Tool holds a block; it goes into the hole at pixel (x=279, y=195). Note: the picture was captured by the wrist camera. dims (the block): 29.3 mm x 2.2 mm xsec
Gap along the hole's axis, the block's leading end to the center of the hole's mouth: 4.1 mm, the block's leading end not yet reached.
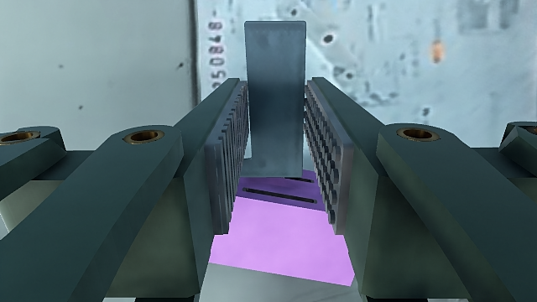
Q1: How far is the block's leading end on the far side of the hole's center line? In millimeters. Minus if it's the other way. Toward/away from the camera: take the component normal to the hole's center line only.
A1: 6.9
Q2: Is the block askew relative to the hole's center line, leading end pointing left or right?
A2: Right
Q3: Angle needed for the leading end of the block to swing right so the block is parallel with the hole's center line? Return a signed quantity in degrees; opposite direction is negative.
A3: -8
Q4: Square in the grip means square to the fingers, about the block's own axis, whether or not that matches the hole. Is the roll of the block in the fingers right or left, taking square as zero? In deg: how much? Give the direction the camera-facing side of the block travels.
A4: 0°
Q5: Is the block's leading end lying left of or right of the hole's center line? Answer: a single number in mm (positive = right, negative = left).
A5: -5.7
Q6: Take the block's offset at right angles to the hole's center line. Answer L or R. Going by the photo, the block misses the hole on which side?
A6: L
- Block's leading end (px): (270, 177)
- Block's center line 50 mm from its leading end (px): (273, 62)
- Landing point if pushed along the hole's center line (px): (268, 185)
